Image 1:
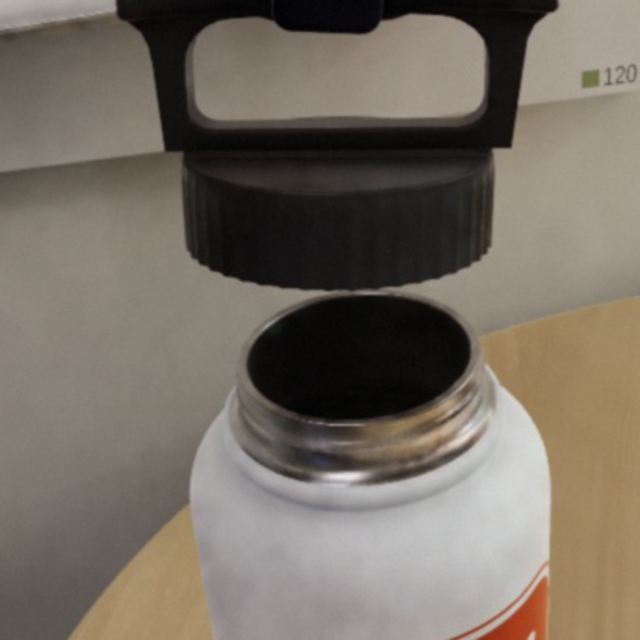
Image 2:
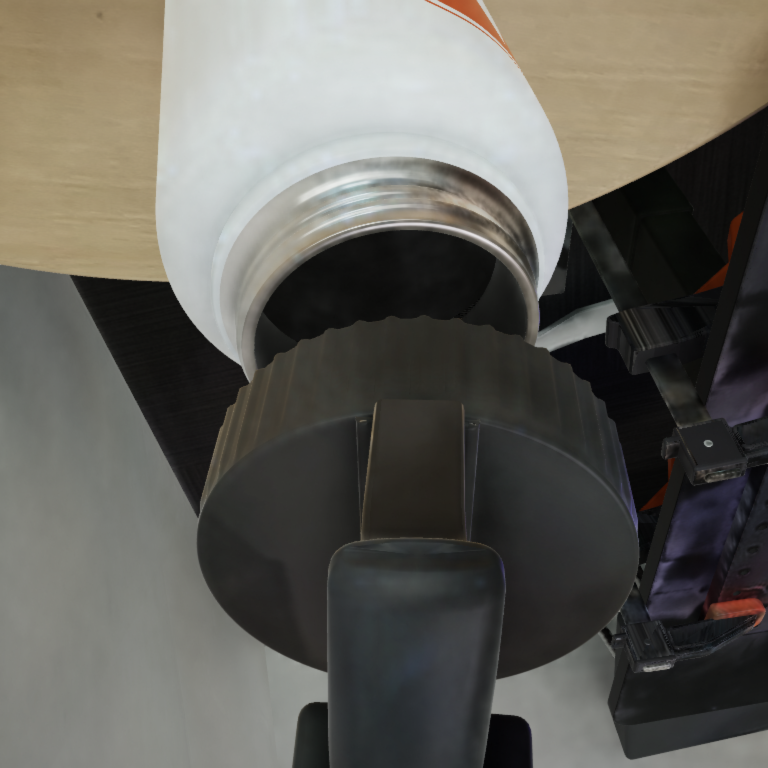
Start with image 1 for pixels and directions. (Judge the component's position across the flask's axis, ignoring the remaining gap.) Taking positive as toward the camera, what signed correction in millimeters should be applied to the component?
+0.7 mm

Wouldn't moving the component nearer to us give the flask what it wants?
Yes

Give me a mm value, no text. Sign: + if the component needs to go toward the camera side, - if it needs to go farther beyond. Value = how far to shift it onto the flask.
0.7

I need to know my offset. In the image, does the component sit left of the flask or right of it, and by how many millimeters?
Left of it, 2.2 mm

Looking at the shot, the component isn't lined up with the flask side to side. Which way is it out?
Left

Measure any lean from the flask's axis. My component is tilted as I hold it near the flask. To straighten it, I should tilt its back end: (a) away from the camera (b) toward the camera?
b

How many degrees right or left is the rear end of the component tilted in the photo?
4° right.

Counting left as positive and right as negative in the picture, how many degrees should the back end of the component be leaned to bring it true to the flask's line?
4°
